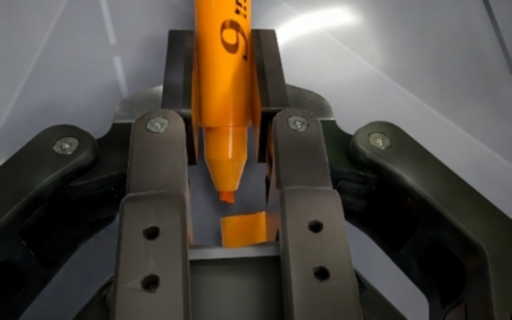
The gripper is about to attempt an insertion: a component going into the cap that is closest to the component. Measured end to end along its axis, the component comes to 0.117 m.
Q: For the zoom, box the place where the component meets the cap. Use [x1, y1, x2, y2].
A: [170, 110, 300, 240]
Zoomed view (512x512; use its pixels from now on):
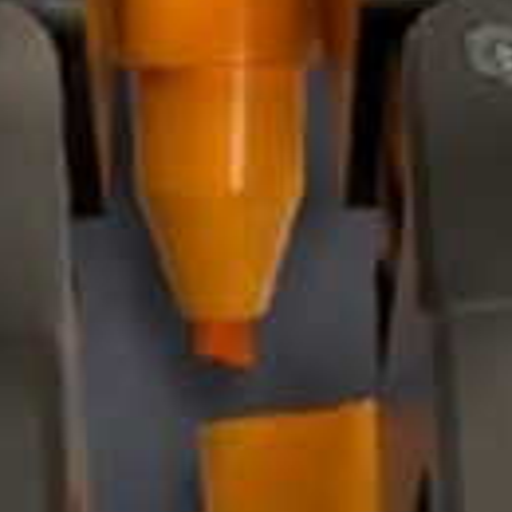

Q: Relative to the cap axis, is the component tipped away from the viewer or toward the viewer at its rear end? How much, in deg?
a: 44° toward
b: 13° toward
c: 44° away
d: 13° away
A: b

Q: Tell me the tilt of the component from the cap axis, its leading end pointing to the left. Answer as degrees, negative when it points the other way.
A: 7

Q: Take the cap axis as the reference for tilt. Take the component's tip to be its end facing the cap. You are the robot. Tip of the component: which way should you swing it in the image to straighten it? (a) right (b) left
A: a

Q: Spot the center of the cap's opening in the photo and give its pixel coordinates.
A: [292, 413]

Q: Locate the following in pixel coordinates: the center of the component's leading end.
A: [229, 372]

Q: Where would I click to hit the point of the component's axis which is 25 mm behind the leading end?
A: [223, 77]

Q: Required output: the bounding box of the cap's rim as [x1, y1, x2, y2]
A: [212, 401, 372, 425]

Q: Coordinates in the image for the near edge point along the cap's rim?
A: [294, 415]

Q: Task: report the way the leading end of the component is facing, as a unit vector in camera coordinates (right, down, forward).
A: [0.01, 0.99, 0.11]

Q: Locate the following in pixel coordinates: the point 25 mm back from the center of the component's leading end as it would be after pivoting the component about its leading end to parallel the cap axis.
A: [190, 84]

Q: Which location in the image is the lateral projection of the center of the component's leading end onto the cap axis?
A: [285, 364]
